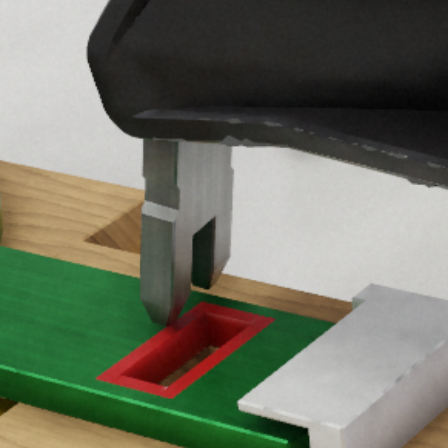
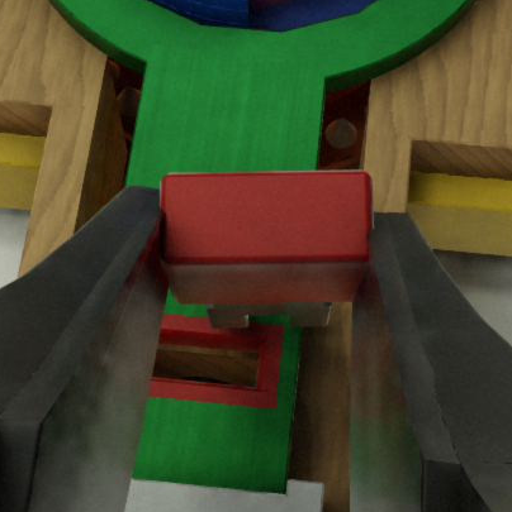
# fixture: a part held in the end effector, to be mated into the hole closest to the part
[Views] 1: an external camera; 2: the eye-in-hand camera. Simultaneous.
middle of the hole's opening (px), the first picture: (187, 348)
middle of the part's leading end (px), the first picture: (184, 302)
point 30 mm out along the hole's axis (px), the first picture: (161, 132)
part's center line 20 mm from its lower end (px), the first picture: (189, 169)
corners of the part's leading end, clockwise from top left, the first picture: (146, 324), (199, 275), (222, 282), (169, 331)
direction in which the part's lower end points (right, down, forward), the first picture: [-0.05, 0.88, 0.48]
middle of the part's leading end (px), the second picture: (269, 315)
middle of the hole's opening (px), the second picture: (196, 358)
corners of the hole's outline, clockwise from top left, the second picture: (136, 329), (262, 341), (257, 387), (129, 374)
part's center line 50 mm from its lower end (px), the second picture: (266, 220)
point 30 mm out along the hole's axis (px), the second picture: (183, 277)
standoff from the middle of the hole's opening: 0.6 mm
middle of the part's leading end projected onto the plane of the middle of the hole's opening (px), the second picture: (269, 316)
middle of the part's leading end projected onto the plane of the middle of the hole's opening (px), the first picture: (185, 307)
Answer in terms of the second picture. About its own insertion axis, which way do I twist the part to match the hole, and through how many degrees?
Clockwise, through 7 degrees.
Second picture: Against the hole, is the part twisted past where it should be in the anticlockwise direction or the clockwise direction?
anticlockwise
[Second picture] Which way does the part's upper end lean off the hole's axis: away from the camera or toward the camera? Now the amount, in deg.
toward, 9 deg
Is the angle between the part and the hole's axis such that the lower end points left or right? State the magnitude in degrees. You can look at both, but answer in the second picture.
right, 1 deg
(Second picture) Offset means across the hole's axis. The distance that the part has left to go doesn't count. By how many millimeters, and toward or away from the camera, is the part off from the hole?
5.2 mm away from the camera.
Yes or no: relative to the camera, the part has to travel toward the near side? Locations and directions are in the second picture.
Yes
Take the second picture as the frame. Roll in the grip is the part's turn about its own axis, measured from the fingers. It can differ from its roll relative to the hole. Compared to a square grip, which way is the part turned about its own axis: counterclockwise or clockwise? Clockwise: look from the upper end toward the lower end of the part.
counterclockwise
